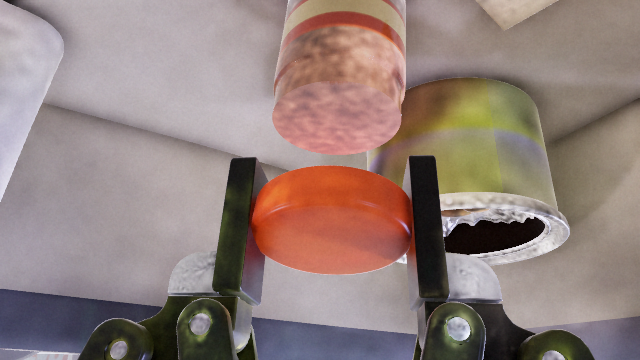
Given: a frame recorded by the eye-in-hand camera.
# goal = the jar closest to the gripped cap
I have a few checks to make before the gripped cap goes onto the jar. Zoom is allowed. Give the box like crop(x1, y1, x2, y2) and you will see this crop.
crop(180, 20, 490, 330)
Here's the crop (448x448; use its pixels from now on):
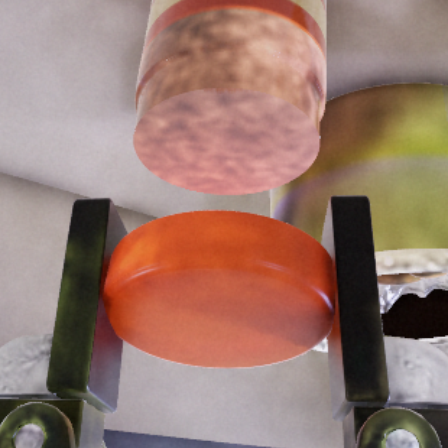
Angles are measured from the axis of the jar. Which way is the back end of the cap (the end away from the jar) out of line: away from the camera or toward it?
Toward it
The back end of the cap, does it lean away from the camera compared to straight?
No
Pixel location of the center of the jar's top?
(225, 148)
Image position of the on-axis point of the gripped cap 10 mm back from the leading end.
(218, 323)
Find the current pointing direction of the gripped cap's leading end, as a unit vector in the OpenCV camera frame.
[0.06, -0.82, 0.58]
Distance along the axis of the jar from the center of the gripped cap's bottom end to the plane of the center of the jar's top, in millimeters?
29.2 mm
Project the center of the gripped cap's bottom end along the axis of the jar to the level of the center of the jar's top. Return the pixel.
(226, 149)
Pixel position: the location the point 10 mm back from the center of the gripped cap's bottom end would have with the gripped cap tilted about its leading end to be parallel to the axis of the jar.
(218, 326)
